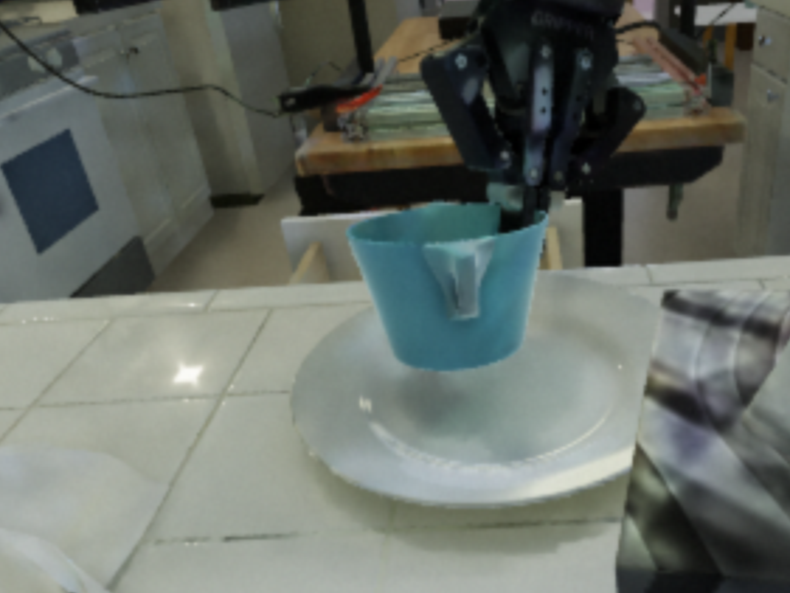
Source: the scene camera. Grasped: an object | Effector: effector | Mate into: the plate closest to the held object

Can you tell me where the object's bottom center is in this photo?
(458, 348)
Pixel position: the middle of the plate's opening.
(493, 361)
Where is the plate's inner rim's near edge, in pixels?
(512, 493)
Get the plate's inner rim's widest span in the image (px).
391
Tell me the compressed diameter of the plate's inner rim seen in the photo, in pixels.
216
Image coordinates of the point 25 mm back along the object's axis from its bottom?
(454, 301)
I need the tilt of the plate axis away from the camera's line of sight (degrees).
57
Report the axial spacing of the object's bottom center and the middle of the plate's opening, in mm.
11.4
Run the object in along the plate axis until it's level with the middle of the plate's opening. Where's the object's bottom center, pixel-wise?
(460, 366)
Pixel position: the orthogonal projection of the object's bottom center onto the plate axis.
(492, 342)
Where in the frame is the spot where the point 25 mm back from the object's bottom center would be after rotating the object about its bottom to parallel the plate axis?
(453, 305)
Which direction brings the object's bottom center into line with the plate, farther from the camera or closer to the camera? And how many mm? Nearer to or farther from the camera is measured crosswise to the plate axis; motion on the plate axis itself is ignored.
Can't tell exactly from this view: somewhere between 6.0 mm closer and 6.0 mm farther. A closer look or another angle would help.
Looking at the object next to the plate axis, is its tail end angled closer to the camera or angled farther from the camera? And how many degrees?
11 degrees farther
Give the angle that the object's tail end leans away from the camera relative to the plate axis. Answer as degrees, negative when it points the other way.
11
